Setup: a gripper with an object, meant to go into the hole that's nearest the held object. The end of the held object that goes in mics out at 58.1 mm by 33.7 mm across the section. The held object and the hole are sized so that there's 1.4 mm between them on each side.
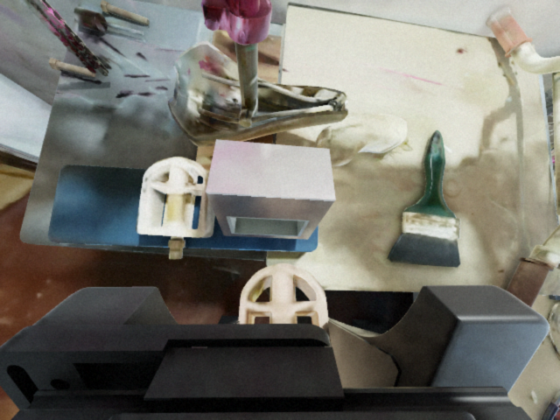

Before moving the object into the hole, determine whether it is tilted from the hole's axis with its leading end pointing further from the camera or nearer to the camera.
Further

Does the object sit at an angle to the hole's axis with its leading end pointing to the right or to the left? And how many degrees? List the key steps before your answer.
Leading end at (282, 269)
30 mm back along its center line: (283, 310)
If it were straight, that would be at (282, 311)
The difference has a component of 0.7 px to the right
At about 1.35 px/mm, that's 0.7 / 1.35 = 0.5 mm
Its tail end leans asin(0.5 / 30) = 1° that way, so its leading end points to the left
So: Left, 1 degree

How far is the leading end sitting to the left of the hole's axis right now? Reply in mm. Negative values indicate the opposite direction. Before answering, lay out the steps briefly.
Leading end at (282, 269), hole at (267, 227)
Gap along the axis ≈ 36.4 mm
Pushed straight in, it lands at (282, 227)
Its miss has a component of 15.2 px to the right
Scale that way ≈ 1.13 px/mm
Offset = 15.2 / 1.13 = 13.5 mm
So: -13.5

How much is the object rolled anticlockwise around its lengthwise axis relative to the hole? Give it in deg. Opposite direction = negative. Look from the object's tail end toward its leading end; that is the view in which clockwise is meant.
6
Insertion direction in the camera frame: [0.01, -0.90, 0.44]
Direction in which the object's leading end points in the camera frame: [-0.01, -0.85, 0.53]
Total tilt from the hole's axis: 6 degrees
